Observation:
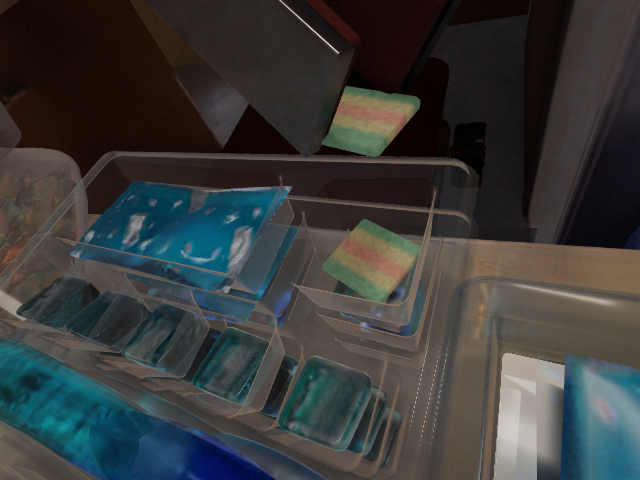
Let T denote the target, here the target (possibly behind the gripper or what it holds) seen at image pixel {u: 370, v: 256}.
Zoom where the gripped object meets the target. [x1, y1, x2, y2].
[170, 0, 560, 390]
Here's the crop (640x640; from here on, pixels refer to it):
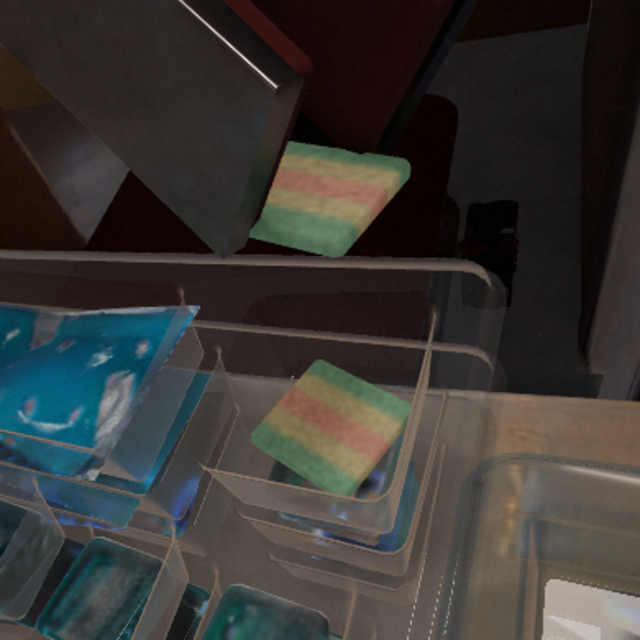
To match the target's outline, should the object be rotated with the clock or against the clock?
with
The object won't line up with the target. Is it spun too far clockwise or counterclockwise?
It's spun 11° too far counterclockwise.
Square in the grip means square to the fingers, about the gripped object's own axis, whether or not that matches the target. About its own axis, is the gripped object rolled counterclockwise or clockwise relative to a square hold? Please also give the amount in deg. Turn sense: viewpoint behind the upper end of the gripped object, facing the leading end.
Counterclockwise, 13°
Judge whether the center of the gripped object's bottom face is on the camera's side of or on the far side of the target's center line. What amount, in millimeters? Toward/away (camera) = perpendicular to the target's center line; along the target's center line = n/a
Far side, 9.2 mm
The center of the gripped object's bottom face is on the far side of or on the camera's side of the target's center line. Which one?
Far side
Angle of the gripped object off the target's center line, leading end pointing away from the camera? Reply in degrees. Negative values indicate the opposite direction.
-6
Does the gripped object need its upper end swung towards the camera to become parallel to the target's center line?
Yes
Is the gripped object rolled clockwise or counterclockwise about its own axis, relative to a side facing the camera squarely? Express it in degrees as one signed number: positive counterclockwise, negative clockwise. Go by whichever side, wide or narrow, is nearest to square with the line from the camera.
-31
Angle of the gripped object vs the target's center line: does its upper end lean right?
Yes
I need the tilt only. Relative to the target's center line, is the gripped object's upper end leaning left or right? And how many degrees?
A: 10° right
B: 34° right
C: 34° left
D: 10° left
A
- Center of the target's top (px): [328, 420]
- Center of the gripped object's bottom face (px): [303, 202]
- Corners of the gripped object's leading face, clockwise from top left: [194, 226], [274, 156], [411, 178], [341, 262]
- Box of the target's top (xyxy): [245, 355, 417, 499]
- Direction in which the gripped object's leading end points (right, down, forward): [0.13, 0.68, 0.72]
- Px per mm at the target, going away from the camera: 4.8
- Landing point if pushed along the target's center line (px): [348, 371]
